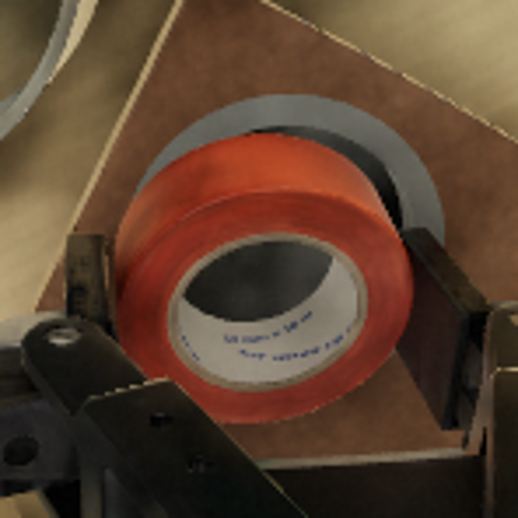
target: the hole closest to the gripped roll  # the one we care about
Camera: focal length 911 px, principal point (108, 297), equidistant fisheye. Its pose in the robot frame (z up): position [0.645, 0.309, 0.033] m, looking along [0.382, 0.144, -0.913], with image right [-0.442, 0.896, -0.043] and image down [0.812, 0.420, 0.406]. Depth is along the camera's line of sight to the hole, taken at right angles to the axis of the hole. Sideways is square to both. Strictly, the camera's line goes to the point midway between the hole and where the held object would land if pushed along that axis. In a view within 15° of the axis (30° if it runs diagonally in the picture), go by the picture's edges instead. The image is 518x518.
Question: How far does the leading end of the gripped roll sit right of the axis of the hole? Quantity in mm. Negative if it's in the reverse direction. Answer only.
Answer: -6.2
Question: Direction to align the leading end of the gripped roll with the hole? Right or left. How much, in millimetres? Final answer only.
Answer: Right, 6.2 mm
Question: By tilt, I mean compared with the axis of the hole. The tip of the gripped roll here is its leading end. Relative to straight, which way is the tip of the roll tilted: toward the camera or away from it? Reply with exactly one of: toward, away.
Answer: toward
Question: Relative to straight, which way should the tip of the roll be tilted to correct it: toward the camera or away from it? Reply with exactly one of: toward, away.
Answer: away
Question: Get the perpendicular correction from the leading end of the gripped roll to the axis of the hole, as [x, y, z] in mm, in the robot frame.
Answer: [-0.5, 8.6, 0.0]
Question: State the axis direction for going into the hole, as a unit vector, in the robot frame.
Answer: [0.00, 0.00, -1.00]
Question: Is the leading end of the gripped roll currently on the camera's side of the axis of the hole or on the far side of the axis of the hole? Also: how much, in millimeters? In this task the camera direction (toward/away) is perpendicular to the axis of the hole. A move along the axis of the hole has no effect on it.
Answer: Camera's side, 6.0 mm
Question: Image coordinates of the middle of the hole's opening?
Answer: (286, 257)
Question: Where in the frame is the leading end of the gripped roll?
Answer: (252, 255)
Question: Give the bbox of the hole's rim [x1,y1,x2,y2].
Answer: [152, 126, 416, 376]
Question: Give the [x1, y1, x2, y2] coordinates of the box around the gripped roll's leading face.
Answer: [113, 132, 385, 359]
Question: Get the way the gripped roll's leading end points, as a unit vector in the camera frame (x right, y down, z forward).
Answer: [-0.02, -0.61, 0.79]
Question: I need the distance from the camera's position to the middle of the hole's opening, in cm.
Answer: 18.5 cm
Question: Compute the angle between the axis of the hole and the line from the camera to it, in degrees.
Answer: 23°
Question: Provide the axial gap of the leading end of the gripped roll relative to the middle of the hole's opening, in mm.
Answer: 8.0 mm
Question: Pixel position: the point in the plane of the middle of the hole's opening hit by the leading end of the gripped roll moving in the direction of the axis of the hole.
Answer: (248, 241)
